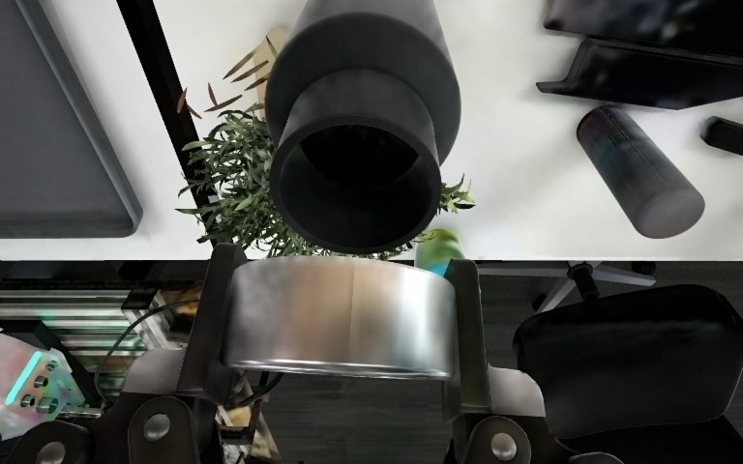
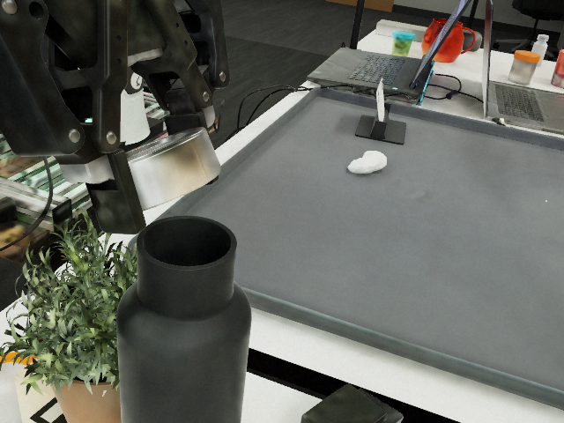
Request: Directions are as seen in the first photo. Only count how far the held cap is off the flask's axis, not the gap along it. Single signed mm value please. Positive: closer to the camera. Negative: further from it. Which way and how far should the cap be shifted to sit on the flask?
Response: 13.1
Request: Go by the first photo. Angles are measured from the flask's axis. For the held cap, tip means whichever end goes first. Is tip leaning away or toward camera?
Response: toward
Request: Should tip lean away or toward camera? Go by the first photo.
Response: away
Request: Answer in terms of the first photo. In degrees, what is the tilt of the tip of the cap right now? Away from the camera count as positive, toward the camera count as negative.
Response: -29°
